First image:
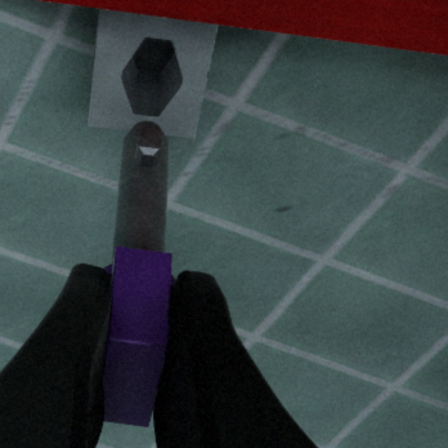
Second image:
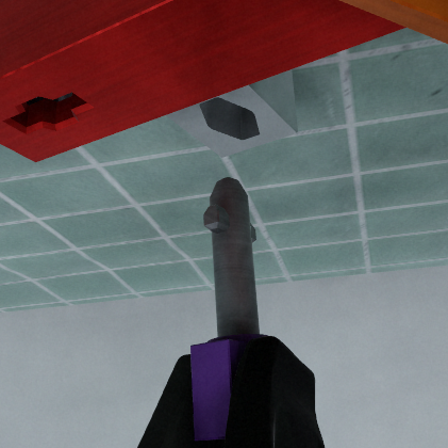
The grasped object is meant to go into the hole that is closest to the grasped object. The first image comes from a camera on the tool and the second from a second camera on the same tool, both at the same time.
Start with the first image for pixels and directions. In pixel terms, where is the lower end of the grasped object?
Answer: (147, 126)
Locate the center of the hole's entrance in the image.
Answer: (151, 78)
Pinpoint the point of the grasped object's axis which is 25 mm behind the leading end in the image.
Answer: (140, 227)
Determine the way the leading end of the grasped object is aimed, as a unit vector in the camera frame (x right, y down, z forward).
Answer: [0.12, -0.70, 0.71]
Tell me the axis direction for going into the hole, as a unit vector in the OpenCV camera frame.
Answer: [0.12, -0.66, 0.75]
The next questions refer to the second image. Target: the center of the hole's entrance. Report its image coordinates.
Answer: (230, 120)
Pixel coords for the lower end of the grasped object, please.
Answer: (227, 178)
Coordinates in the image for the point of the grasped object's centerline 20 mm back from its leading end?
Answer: (233, 260)
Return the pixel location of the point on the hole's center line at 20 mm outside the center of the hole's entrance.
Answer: (234, 192)
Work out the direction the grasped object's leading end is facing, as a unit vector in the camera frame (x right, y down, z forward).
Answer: [-0.08, -0.92, 0.38]
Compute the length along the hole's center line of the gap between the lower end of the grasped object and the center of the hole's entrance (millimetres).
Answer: 17.0
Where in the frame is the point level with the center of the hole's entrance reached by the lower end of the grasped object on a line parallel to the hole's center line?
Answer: (224, 116)
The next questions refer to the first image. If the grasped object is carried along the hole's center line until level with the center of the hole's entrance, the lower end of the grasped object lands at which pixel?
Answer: (150, 70)
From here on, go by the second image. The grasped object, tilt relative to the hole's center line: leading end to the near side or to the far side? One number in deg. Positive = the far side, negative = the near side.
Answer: -3
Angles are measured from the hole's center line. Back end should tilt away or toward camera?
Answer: toward
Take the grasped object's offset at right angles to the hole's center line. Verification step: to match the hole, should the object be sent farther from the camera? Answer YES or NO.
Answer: YES
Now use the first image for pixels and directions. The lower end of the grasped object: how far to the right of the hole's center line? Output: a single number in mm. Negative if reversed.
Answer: -0.3
